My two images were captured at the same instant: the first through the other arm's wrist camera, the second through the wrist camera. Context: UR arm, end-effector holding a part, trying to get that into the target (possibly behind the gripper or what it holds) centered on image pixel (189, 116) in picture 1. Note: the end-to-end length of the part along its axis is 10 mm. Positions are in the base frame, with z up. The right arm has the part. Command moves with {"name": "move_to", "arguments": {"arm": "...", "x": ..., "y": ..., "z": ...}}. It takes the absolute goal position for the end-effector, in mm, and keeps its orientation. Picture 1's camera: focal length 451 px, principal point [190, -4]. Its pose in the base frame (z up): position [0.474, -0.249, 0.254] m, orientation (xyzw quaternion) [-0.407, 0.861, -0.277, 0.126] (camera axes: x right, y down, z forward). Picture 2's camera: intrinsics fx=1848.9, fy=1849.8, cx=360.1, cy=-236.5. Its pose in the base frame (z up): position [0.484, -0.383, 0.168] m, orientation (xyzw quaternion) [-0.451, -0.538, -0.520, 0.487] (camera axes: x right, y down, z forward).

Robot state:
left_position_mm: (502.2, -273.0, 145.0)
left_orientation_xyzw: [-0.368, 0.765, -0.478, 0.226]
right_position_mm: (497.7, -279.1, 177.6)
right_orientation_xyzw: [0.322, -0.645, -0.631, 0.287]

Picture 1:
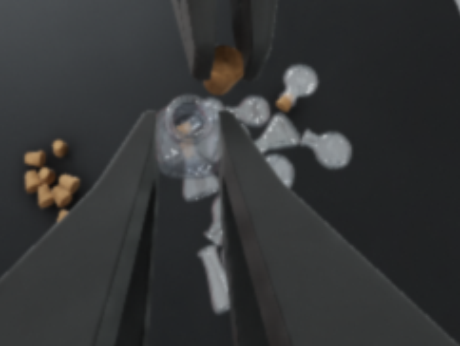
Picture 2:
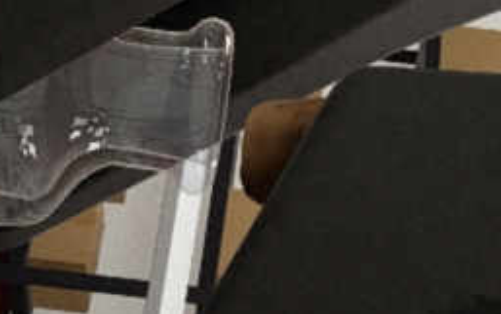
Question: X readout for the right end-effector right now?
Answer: 497.7 mm
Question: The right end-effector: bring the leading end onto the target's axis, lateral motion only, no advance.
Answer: {"name": "move_to", "arguments": {"arm": "right", "x": 496.7, "y": -271.0, "z": 177.6}}
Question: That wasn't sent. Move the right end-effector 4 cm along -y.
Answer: {"name": "move_to", "arguments": {"arm": "right", "x": 497.7, "y": -319.1, "z": 177.6}}
